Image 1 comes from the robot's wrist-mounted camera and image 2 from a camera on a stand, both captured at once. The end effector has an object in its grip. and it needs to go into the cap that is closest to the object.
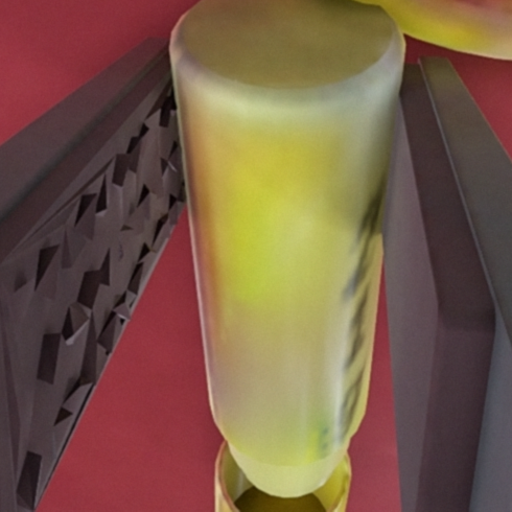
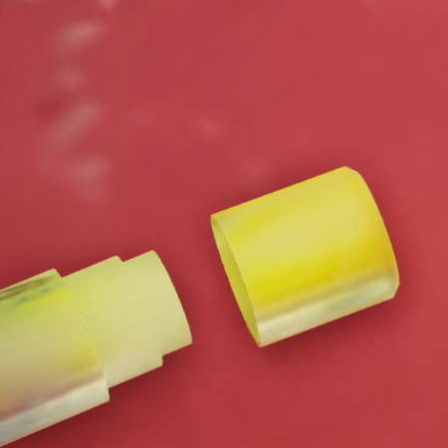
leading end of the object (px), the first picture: [289, 445]
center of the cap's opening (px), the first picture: [283, 468]
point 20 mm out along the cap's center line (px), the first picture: [289, 404]
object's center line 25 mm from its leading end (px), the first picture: [289, 357]
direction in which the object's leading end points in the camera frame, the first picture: [-0.03, 0.78, 0.62]
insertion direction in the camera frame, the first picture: [-0.08, 0.79, 0.60]
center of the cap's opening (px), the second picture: [236, 281]
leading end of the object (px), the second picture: [171, 296]
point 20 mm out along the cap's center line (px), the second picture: [125, 321]
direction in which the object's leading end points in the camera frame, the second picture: [0.90, -0.37, 0.23]
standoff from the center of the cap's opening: 11.3 mm
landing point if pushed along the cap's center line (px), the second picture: [234, 273]
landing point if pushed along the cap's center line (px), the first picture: [285, 480]
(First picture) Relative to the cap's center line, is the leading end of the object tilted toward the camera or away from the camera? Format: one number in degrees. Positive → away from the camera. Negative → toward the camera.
+1
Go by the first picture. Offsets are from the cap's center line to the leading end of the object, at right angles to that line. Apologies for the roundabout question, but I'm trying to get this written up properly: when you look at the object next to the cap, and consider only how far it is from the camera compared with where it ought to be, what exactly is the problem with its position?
It's too close to the camera
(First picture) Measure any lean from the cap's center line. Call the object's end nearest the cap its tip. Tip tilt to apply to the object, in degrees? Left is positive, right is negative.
+3°
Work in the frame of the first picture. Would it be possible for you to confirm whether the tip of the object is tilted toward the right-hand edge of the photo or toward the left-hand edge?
It is tilted toward the right-hand edge.
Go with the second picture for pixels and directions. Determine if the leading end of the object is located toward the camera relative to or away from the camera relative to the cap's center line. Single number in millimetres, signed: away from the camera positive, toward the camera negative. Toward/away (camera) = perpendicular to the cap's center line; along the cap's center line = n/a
-1.8
